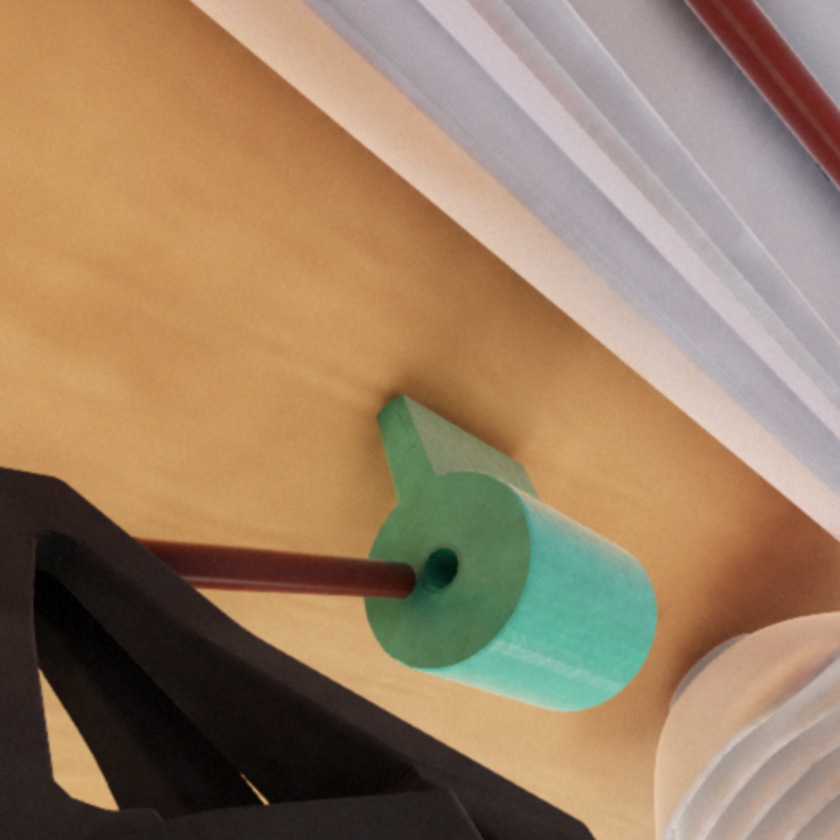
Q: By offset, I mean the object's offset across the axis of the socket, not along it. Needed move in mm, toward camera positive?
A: 5.6 mm
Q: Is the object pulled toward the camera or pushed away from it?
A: pushed
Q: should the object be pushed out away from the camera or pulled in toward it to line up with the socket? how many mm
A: pulled in toward the camera, 5.6 mm
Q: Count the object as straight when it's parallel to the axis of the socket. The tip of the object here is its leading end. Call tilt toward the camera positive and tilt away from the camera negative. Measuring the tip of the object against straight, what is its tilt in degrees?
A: -6°
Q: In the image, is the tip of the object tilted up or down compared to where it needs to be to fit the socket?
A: up
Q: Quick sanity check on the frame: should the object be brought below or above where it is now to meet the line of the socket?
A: Above
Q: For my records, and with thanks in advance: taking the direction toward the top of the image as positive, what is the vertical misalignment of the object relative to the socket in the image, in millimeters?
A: -4.4 mm
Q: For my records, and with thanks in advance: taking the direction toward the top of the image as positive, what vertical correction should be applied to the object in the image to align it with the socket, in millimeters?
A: +4.4 mm
